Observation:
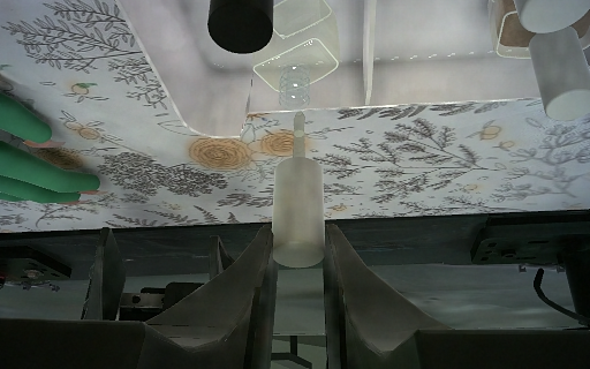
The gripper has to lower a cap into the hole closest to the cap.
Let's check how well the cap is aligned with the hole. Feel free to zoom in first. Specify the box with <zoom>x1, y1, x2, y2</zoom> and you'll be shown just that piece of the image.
<zoom>210, 60, 340, 190</zoom>
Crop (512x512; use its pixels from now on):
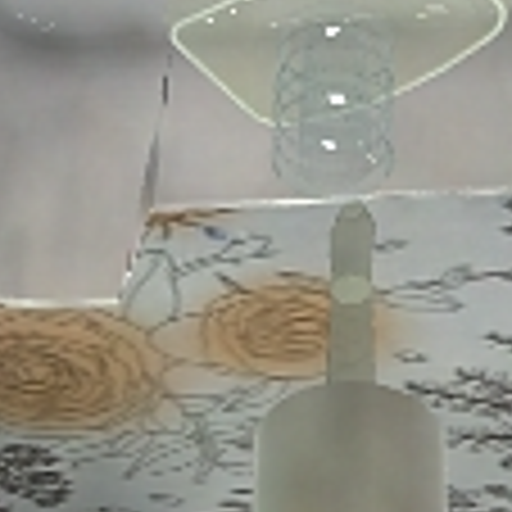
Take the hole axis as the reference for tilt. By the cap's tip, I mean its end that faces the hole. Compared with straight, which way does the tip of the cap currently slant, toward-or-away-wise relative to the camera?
Away from the camera
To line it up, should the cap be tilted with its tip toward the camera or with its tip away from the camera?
Tilt it 9° with its tip toward the camera.
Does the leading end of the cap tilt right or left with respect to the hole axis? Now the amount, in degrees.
0 degrees
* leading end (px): [352, 208]
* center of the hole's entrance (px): [332, 168]
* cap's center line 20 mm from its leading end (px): [350, 376]
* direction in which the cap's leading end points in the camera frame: [0.01, -0.79, 0.61]
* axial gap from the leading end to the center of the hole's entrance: 6.1 mm
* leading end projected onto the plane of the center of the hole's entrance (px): [353, 155]
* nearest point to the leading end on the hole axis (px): [330, 222]
